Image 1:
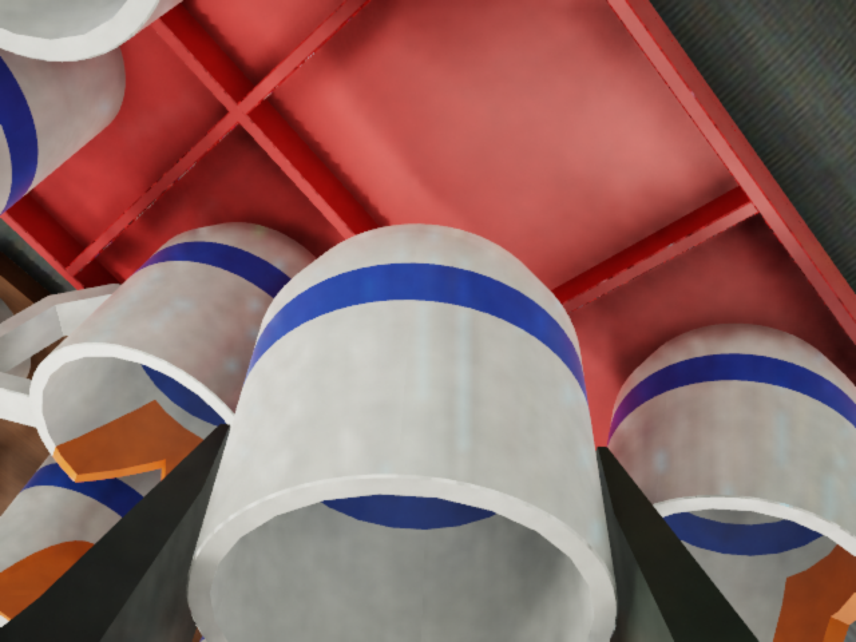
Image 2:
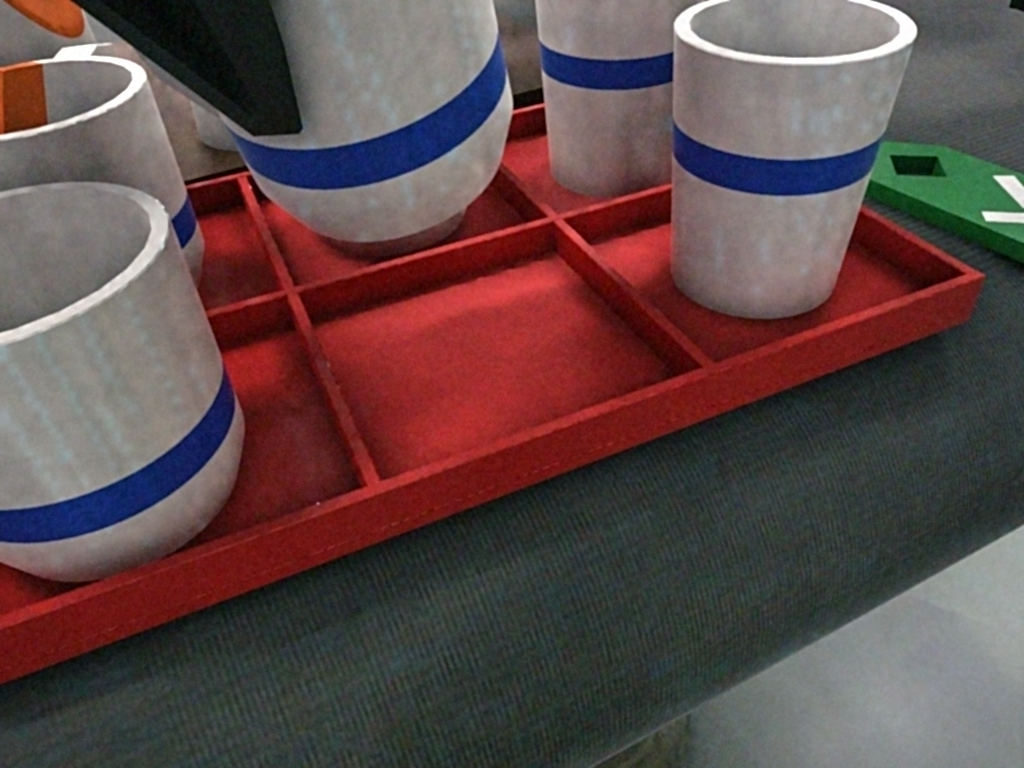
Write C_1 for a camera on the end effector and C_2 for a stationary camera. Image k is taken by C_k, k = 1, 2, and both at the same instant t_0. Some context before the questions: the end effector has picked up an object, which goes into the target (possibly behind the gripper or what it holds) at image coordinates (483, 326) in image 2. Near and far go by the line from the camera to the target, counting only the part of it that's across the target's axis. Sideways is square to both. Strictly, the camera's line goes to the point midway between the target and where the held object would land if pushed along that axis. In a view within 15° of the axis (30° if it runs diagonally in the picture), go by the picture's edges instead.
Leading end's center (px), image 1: (420, 334)
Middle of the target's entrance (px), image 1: (483, 155)
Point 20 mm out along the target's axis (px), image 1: (459, 200)
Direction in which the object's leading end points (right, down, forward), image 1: [0.04, -0.63, 0.78]
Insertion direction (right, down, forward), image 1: [0.28, -0.56, 0.78]
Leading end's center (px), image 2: (394, 164)
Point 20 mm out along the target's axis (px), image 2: (476, 255)
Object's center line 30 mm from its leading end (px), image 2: (348, 36)
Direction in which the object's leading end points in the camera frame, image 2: [0.18, 0.59, 0.79]
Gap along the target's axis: 39.3 mm
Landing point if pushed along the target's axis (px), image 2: (418, 311)
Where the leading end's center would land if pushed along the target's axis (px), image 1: (472, 230)
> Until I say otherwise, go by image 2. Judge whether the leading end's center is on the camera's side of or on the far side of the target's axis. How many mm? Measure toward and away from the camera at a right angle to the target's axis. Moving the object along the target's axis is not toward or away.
Far side, 9.5 mm
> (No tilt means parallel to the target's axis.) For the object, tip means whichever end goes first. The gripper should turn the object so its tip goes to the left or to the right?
So the tip goes to the left.
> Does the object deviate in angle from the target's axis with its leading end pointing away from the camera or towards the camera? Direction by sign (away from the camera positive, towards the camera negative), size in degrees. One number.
+12
